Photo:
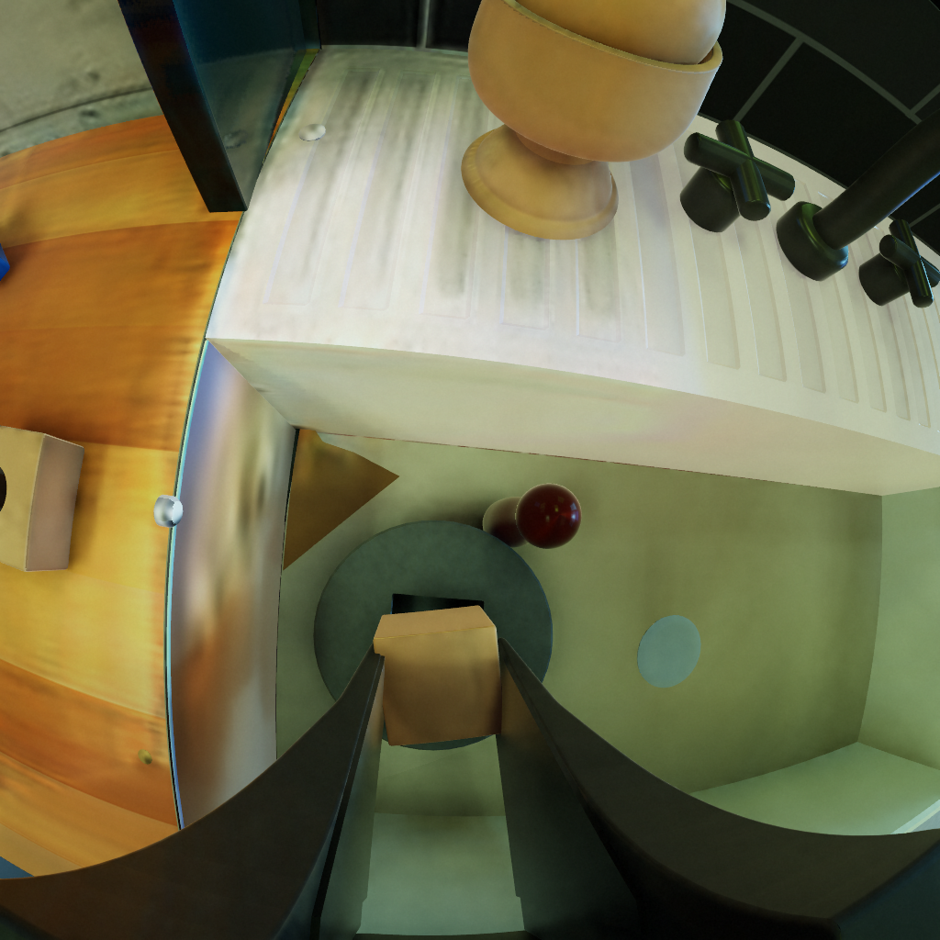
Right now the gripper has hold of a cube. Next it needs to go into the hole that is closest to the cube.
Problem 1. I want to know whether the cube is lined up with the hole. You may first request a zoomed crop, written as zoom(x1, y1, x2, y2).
zoom(350, 570, 560, 780)
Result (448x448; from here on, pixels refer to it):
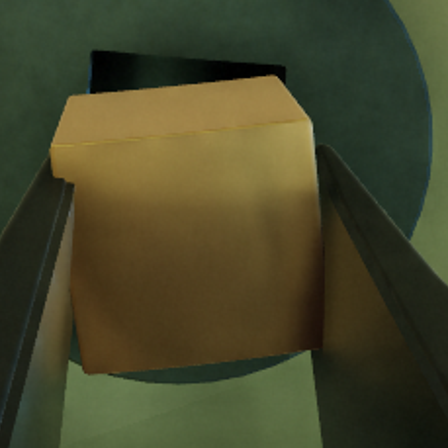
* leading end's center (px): (184, 184)
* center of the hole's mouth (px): (181, 152)
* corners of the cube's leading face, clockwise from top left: (67, 95), (277, 73), (297, 264), (93, 287)
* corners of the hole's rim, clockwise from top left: (90, 49), (287, 65), (269, 248), (76, 235)
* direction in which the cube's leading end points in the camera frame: [-0.11, 0.11, 0.99]

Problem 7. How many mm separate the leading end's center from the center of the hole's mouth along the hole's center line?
Hard to tell when looking along the axis: roughly 10 to 27 mm. A side view would settle it.
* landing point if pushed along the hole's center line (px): (179, 163)

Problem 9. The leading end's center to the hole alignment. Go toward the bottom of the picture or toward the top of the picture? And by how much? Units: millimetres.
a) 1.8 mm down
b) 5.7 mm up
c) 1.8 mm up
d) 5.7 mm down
c

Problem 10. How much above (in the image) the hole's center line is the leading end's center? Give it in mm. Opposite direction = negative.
-1.8

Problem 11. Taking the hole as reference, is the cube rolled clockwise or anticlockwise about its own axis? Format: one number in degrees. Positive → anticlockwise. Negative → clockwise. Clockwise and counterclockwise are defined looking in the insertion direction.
11

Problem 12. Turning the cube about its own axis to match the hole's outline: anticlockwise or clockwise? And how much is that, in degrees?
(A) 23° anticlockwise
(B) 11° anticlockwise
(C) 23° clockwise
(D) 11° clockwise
D

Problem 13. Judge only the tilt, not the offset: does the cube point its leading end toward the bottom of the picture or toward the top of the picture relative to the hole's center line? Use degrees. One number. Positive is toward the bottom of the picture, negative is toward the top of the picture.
-2

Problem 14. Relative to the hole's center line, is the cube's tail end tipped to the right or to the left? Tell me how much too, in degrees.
1° left

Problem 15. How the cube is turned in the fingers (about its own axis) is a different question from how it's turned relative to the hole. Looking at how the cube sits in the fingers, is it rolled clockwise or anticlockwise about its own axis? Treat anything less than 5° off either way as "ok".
anticlockwise
